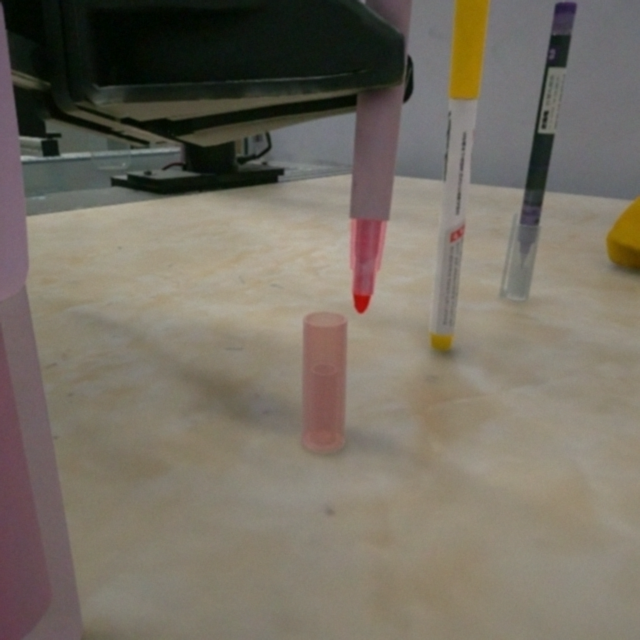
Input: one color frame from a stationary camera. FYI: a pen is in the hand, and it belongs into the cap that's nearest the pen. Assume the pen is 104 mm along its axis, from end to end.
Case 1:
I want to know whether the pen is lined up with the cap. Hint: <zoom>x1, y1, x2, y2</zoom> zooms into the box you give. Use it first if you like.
<zoom>290, 200, 460, 370</zoom>
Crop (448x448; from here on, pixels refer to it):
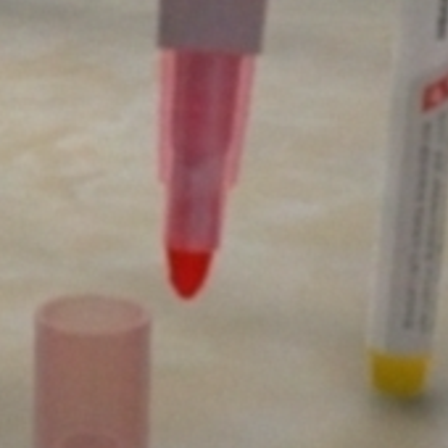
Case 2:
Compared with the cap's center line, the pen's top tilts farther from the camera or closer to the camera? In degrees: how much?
Farther, 12°
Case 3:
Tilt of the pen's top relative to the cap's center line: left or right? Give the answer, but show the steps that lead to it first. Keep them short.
Bottom at (185, 300)
30 mm back along its center line: (211, 15)
If it were straight, that would be at (197, 18)
The difference has a component of 16.1 px right
At about 9.83 px/mm, that's 16.1 / 9.83 = 1.6 mm
Its top leans asin(1.6 / 30) = 3° that way, so its bottom points left
Final answer: Right
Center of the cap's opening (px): (93, 312)
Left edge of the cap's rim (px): (43, 311)
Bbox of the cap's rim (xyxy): [43, 295, 142, 330]
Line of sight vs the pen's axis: 82°
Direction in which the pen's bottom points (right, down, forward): [-0.08, 0.99, 0.15]
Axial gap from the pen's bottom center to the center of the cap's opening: 1.9 mm
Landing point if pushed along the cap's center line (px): (185, 316)
